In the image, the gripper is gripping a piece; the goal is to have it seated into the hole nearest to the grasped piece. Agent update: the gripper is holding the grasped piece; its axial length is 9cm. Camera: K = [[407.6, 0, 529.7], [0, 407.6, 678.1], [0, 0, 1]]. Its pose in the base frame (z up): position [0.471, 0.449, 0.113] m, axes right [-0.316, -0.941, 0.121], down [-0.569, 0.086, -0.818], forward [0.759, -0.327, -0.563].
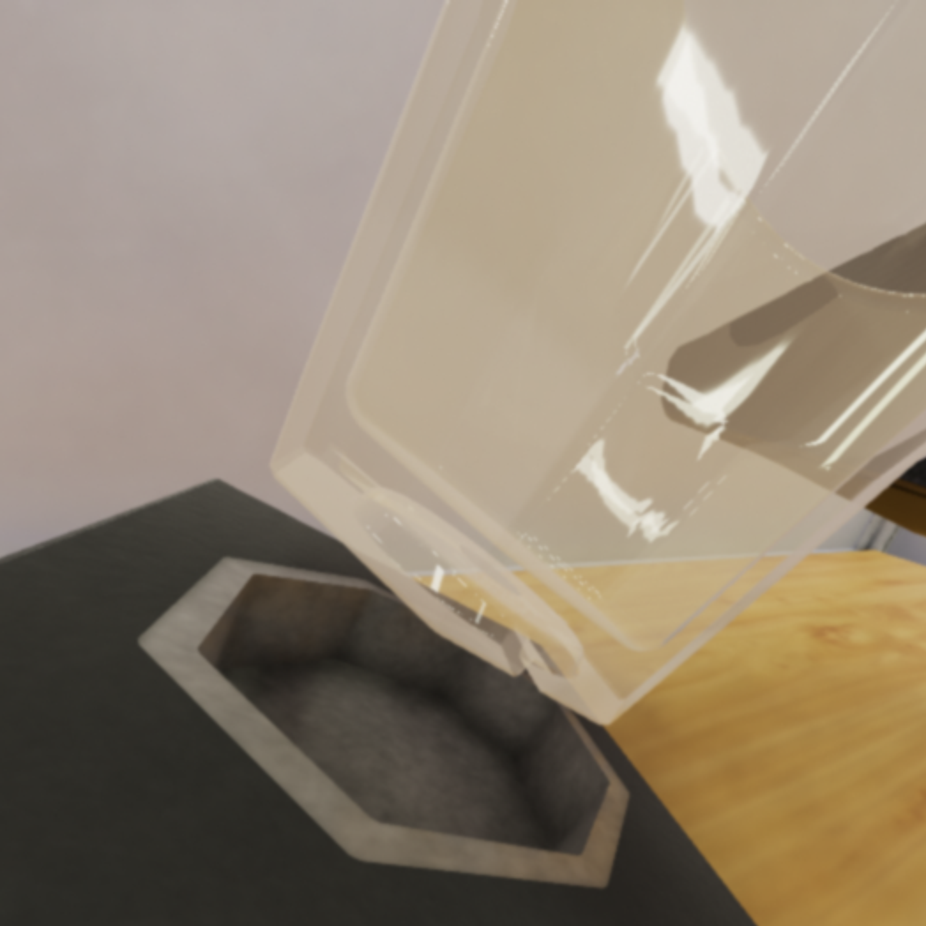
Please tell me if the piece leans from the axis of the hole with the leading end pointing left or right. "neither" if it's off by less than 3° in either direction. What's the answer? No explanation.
Left
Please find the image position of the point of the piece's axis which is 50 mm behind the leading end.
[690, 304]
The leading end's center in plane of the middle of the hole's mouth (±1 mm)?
No
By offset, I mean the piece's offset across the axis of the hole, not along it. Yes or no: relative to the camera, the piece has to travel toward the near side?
Yes
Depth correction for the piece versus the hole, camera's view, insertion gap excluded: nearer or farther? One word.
nearer
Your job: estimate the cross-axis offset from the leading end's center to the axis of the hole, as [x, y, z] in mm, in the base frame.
[-4.1, -2.8, -1.3]
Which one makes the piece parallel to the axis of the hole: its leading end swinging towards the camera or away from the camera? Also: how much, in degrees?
0.0°
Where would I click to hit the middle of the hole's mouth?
[448, 687]
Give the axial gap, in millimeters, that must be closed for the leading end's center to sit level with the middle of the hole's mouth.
17.6 mm
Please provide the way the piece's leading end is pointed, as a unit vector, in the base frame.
[-0.02, 0.57, -0.82]
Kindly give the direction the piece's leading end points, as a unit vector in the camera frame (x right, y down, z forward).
[-0.63, 0.73, 0.26]
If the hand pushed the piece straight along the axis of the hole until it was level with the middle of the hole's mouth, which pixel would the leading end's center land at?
[429, 669]
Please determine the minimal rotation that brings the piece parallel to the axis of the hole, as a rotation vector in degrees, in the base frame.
[-5, 2, 1]
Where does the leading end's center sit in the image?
[477, 588]
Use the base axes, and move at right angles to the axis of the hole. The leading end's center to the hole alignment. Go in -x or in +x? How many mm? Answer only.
-x, 4.1 mm
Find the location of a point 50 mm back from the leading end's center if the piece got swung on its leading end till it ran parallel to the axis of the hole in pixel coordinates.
[664, 277]
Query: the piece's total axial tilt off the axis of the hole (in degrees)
5.7°
